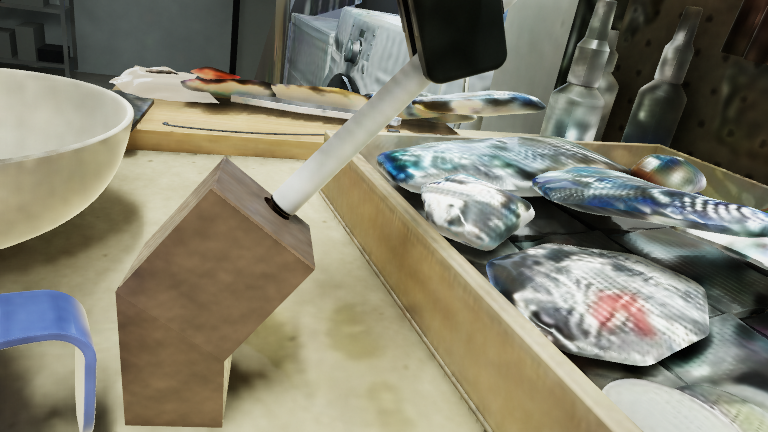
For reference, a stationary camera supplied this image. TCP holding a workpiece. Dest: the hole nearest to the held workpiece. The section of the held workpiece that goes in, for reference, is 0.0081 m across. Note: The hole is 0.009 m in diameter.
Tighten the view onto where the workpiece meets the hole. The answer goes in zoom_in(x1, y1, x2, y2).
zoom_in(230, 130, 350, 250)
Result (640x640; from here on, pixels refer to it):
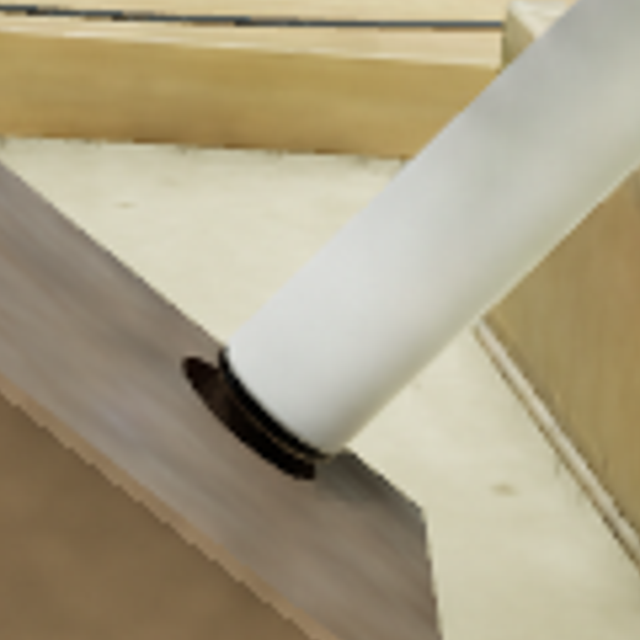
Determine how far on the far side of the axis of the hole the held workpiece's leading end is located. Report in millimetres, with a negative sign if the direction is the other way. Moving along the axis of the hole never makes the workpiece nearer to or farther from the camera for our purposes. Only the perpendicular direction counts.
0.2
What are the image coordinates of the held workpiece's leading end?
x=267, y=412
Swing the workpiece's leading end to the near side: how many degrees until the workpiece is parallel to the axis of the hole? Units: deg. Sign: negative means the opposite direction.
-0.2
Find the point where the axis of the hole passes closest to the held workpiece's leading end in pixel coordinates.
x=260, y=407
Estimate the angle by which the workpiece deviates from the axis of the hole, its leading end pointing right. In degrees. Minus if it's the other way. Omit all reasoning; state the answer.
-2.1
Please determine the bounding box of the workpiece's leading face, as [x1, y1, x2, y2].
[208, 354, 324, 469]
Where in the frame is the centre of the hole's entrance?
x=250, y=418
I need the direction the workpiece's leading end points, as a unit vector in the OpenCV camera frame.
[-0.73, 0.68, 0.12]
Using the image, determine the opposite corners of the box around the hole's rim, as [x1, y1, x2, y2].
[182, 357, 316, 480]
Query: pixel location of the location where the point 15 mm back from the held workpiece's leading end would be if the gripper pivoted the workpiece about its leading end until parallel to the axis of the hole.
x=465, y=204
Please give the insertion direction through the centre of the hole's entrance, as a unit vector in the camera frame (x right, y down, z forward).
[-0.70, 0.70, 0.13]
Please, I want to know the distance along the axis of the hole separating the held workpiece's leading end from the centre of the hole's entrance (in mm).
0.8 mm
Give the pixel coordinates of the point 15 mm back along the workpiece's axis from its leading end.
x=473, y=212
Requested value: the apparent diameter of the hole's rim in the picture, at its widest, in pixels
176 px
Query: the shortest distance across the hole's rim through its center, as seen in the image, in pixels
45 px
